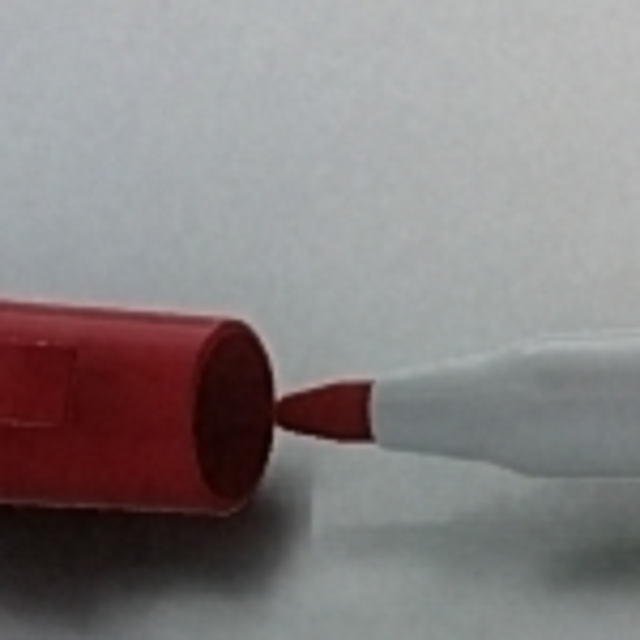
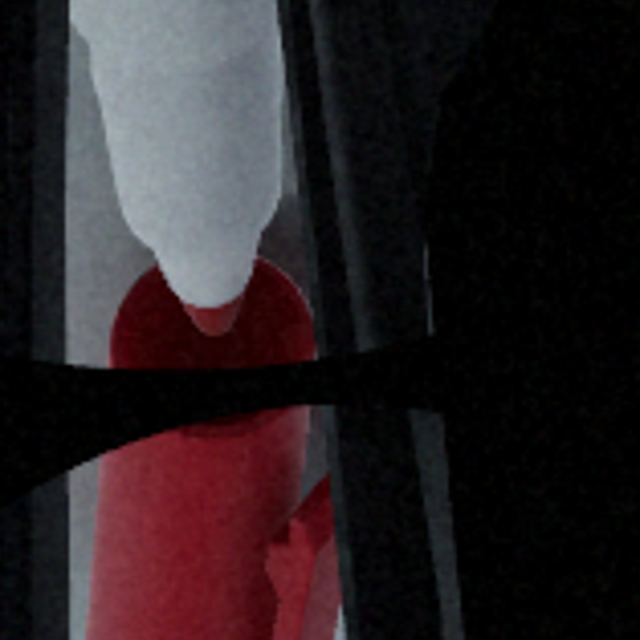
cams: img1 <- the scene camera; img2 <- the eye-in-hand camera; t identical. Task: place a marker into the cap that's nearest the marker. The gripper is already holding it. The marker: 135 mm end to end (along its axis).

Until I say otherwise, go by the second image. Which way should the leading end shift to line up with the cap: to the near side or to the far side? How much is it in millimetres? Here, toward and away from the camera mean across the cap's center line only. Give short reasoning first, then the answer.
The second image: leading end at (215, 323), cap at (213, 340)
The first image: leading end at (273, 413), cap at (233, 416)
Let g be the gap along the axis, d the offset away from the second image's camera, and s the offset to the right in the second image
s ≈ 0.0 mm
In the second image it looks 0.8 mm out along the axis: 0.44 g + 0.9 d = 0.8
In the first image it looks 2.2 mm out along the axis: 0.89 g + 0.23 d - 0.4 s = 2.2
Solving: g = 2.6 mm, d = -0.4 mm
Final answer: 0.4 mm to the far side

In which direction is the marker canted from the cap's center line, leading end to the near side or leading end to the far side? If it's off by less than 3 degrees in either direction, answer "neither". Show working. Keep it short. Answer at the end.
If it were straight, the marker would be seen about 27° from end-on
It's seen about 25° from end-on
Its back end leans 27 - 25 = 2° to the near side, so its leading end points to the far side
Final answer: neither

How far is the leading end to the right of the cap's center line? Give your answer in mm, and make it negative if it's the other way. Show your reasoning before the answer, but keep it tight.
Leading end at (215, 323), cap at (213, 340)
Gap along the axis ≈ 2.6 mm
Pushed straight in, it lands at (213, 347)
Its miss has a component of 0.7 px right
Scale that way ≈ 19.07 px/mm
Offset = 0.7 / 19.07 = 0.0 mm
Final answer: 0.0

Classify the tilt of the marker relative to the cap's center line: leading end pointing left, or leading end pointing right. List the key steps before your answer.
Leading end at (215, 323)
20 mm back along its center line: (194, 138)
If it were straight, that would be at (233, 123)
The difference has a component of 36.8 px left
At about 21.2 px/mm, that's 36.8 / 21.2 = 1.7 mm
Its back end leans asin(1.7 / 20) = 5° that way, so its leading end points right
Final answer: Right
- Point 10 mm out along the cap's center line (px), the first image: (395, 426)
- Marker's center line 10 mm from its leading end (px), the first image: (441, 409)
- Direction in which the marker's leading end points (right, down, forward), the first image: [-0.92, 0.02, 0.40]
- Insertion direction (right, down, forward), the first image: [-0.89, -0.06, 0.45]
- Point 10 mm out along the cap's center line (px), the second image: (221, 247)
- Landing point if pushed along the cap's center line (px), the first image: (231, 410)

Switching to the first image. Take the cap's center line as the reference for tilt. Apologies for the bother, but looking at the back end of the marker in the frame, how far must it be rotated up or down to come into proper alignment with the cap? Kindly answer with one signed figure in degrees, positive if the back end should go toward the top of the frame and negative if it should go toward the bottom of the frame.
-5°
